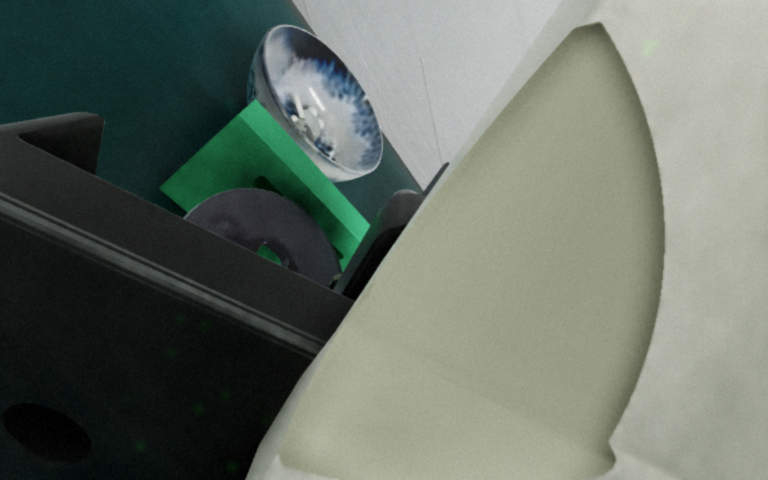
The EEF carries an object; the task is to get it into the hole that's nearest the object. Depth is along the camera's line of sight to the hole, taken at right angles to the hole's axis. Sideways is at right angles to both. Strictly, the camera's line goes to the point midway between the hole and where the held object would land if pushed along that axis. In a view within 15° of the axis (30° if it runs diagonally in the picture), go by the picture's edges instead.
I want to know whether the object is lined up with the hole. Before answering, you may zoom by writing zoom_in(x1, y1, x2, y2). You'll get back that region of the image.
zoom_in(190, 90, 410, 310)
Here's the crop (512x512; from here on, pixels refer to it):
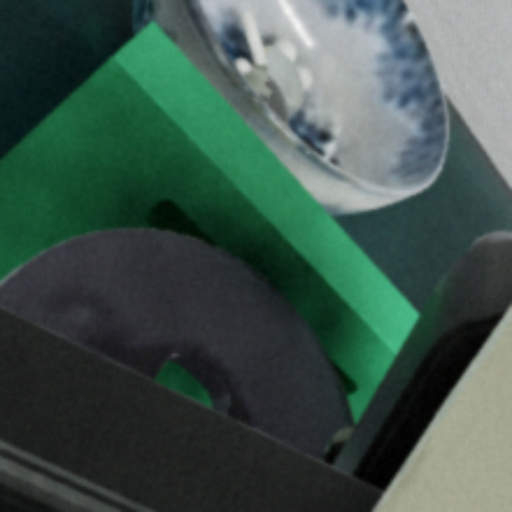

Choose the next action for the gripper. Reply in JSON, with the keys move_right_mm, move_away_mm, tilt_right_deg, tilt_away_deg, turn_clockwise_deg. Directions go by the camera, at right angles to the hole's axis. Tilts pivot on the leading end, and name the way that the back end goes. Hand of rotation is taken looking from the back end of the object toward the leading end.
{"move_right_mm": -3.1, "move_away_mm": 8.2, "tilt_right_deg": 1, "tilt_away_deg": -4, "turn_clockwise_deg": -1}

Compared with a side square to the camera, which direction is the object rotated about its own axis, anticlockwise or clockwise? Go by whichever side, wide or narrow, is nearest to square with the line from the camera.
Clockwise
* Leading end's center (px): (277, 299)
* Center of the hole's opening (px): (256, 307)
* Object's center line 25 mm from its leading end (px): (231, 380)
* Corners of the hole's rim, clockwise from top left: (139, 216), (167, 195), (361, 388), (332, 402)
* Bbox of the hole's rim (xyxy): [139, 195, 361, 402]
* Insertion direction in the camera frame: [0.18, -0.65, 0.74]
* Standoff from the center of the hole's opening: 3.2 mm
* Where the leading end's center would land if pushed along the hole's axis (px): (281, 291)
